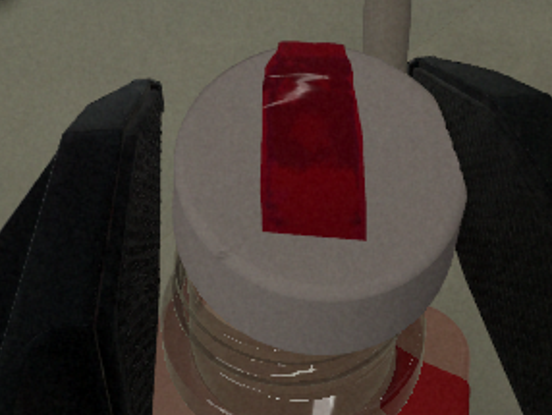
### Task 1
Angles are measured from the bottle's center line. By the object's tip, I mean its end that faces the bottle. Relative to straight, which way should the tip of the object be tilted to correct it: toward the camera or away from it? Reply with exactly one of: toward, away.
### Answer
toward
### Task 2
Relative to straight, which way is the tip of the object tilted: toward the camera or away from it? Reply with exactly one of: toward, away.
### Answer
away
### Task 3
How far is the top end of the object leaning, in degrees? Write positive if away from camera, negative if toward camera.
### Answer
-19°
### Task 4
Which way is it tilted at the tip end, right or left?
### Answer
left
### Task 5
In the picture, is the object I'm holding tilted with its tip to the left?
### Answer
Yes
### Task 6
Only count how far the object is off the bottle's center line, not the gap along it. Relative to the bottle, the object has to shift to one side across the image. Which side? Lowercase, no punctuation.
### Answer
left
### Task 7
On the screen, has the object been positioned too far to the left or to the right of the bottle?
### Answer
It has been positioned too far to the right.
